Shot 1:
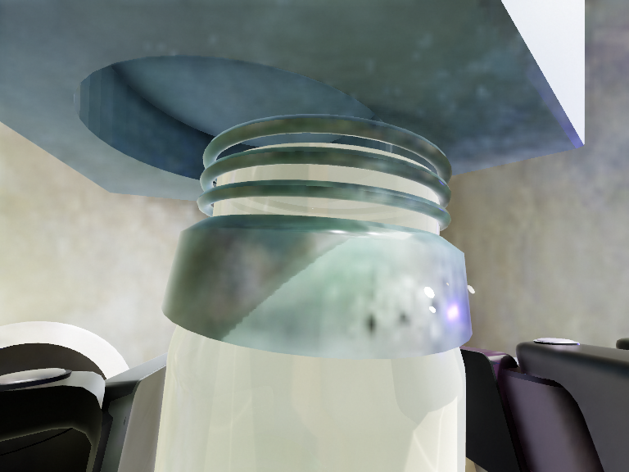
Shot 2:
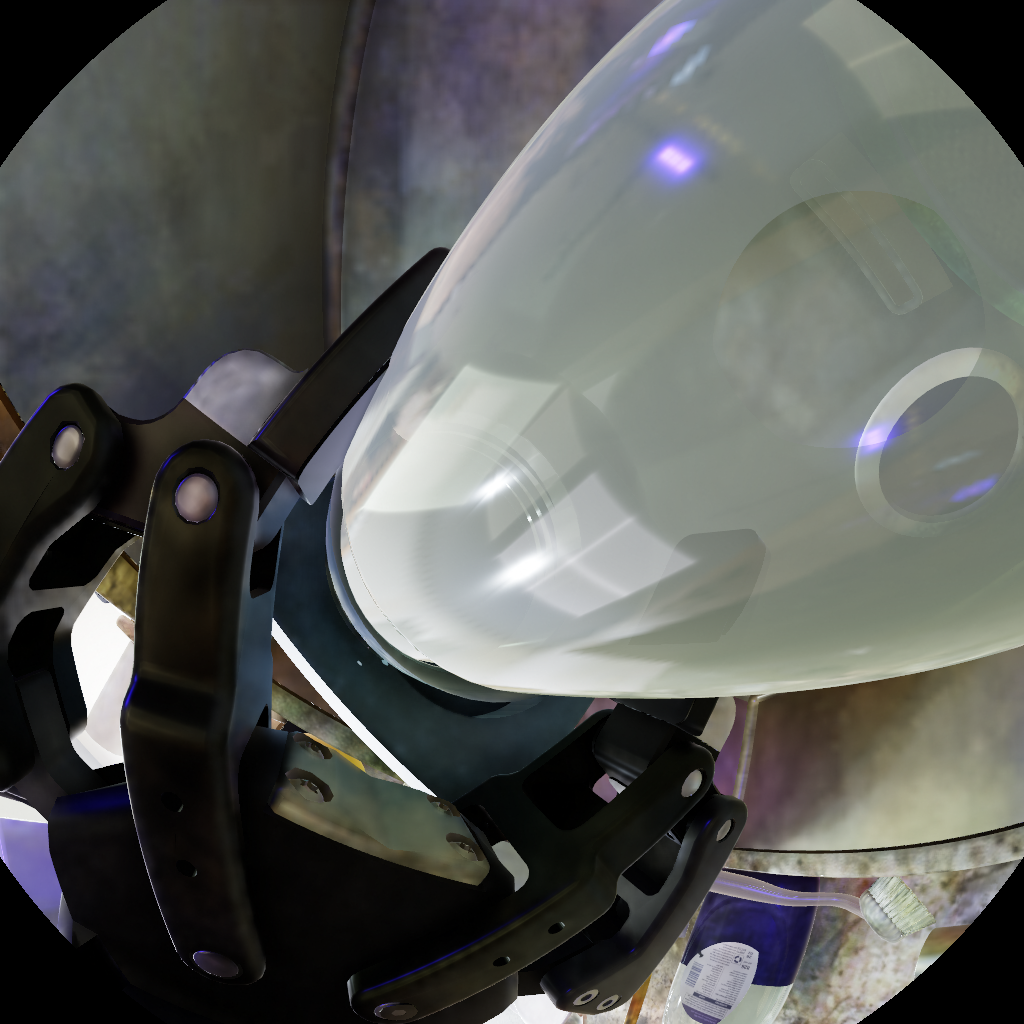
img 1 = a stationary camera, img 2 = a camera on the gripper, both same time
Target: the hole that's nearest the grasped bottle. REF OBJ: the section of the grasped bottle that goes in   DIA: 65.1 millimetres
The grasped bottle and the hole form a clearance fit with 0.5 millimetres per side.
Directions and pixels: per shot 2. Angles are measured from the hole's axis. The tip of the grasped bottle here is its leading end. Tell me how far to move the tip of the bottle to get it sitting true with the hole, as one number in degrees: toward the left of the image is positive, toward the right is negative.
-3°
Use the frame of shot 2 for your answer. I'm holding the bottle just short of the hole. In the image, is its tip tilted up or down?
Up
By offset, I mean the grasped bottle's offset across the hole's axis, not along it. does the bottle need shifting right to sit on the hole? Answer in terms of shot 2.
yes
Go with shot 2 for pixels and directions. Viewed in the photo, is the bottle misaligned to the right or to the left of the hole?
Left
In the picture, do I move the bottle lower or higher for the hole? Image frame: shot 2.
Move it lower in the picture.
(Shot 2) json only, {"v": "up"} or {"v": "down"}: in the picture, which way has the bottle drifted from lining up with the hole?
{"v": "up"}
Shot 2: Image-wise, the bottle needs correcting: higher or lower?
Lower
